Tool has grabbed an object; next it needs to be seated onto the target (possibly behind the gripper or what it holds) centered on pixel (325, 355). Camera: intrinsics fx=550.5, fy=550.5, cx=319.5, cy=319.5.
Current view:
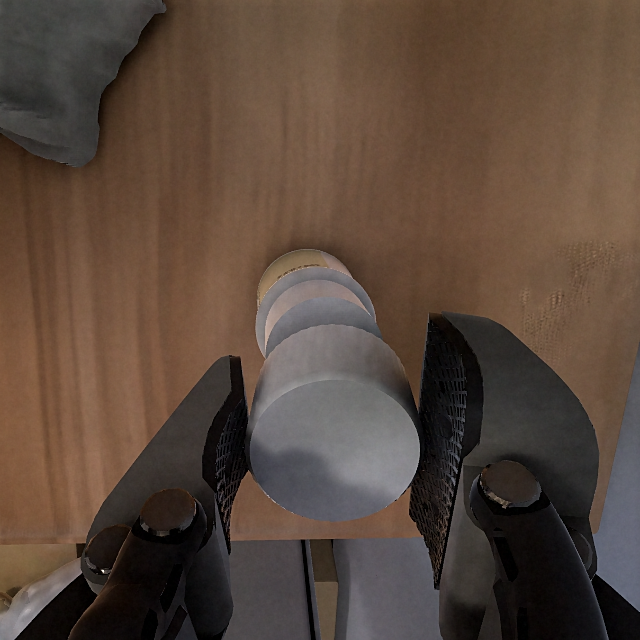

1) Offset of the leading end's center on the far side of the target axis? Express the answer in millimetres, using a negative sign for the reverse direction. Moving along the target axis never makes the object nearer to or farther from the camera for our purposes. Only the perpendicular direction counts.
4

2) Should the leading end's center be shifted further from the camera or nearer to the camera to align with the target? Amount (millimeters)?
nearer, 4 mm

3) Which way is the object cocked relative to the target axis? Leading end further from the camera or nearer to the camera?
nearer

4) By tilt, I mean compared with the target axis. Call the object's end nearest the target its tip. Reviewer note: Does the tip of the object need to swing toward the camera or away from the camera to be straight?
The tip needs to swing 5° away from the camera.
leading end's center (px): [332, 394]
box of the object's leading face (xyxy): [256, 324, 408, 456]
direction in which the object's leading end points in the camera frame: [0.00, -0.38, 0.92]
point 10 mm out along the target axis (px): [329, 368]
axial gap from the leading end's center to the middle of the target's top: 17 mm
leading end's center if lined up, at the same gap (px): [333, 378]
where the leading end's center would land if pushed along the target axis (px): [324, 369]
